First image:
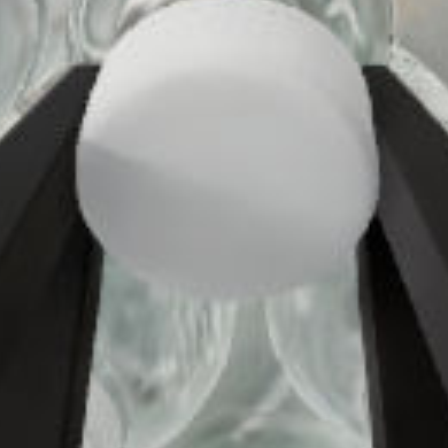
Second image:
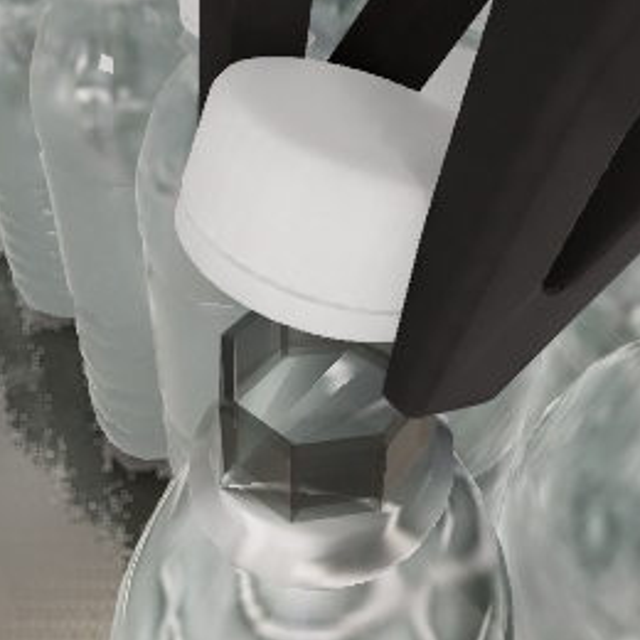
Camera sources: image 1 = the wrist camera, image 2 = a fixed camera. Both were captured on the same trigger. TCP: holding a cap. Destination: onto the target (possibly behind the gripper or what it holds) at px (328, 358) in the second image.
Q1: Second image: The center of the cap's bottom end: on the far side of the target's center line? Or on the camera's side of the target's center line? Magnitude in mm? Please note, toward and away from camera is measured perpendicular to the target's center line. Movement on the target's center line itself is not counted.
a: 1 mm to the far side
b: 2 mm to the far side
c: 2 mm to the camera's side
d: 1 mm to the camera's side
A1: b
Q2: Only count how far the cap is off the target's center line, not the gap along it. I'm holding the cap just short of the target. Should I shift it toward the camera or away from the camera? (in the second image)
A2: I should shift it toward the camera.
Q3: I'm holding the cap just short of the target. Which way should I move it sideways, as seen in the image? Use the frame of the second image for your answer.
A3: Right.
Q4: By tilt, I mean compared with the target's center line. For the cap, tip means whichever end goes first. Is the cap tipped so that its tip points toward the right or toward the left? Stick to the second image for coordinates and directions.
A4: Its tip points toward the left.
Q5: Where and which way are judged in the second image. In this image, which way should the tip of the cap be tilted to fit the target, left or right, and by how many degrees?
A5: Right, 15.8 degrees
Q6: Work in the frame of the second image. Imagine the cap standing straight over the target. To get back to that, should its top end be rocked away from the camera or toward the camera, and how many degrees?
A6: Toward the camera, 11.7 degrees.
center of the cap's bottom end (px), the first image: x=231, y=116
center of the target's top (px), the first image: x=219, y=88
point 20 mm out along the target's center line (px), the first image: x=211, y=123
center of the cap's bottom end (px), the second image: x=324, y=246
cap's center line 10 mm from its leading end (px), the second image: x=357, y=155
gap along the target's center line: 14 mm
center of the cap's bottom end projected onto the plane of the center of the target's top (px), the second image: x=321, y=345
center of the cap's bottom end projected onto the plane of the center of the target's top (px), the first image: x=234, y=92
